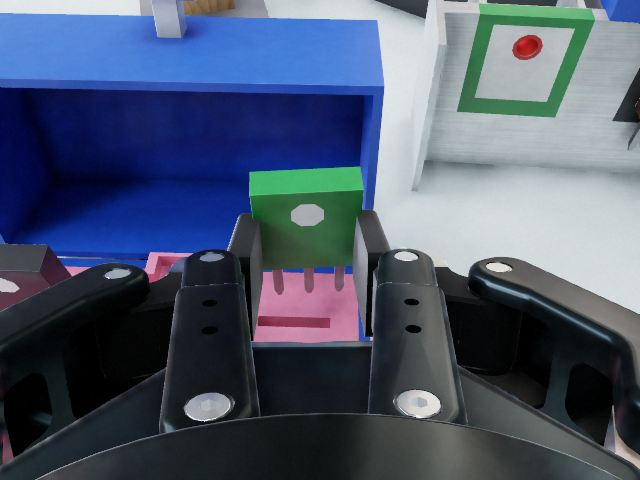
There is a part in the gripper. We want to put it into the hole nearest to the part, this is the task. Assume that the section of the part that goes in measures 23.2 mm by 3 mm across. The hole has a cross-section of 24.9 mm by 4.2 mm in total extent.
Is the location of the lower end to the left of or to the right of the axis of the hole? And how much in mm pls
6 mm right

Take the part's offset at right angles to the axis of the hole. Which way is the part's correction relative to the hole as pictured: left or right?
Left

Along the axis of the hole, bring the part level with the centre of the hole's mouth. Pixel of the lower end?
(309, 304)

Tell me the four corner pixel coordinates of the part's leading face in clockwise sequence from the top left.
(277, 291), (340, 287), (341, 292), (277, 296)

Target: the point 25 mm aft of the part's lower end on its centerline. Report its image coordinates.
(308, 247)

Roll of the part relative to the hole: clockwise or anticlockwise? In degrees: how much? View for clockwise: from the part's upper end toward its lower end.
6 degrees anticlockwise

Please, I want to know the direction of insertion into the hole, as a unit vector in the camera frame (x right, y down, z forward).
[0.00, 0.62, 0.79]

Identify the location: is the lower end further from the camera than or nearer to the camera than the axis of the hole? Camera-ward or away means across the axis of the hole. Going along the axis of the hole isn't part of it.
further

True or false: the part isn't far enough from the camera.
False

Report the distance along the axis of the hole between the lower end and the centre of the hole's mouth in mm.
8 mm

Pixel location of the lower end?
(309, 292)

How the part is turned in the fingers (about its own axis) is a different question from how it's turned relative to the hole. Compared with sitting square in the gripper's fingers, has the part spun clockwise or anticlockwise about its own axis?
anticlockwise

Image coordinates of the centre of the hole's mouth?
(294, 322)
